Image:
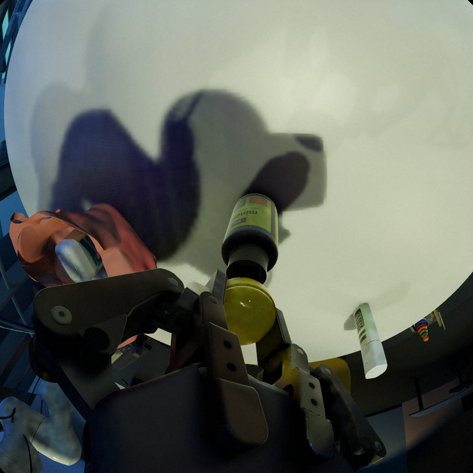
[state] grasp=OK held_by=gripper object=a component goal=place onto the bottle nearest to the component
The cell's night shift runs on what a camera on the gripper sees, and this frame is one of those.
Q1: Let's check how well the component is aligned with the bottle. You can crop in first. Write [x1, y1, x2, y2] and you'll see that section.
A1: [180, 210, 320, 350]
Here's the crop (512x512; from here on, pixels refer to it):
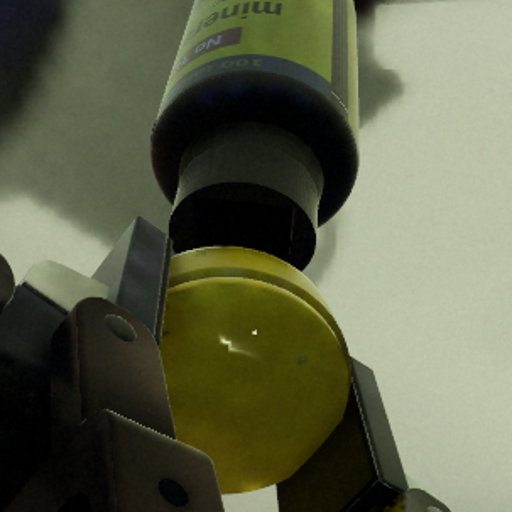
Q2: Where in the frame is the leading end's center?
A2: [221, 354]
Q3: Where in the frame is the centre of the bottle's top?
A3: [241, 239]
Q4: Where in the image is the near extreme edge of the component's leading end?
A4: [234, 246]
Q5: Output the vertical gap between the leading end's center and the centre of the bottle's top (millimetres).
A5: 39.2
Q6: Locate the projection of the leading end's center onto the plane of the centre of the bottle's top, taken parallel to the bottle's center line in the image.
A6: [247, 205]
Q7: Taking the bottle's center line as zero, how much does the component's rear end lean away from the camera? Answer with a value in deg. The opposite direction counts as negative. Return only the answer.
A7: -25
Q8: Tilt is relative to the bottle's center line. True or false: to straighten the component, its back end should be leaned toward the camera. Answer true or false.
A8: false
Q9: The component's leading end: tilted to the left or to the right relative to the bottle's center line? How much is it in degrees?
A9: 6° left
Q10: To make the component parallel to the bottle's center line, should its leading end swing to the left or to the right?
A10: Right
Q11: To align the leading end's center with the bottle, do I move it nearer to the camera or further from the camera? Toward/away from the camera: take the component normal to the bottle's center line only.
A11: Further
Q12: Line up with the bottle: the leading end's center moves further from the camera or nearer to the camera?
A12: Further
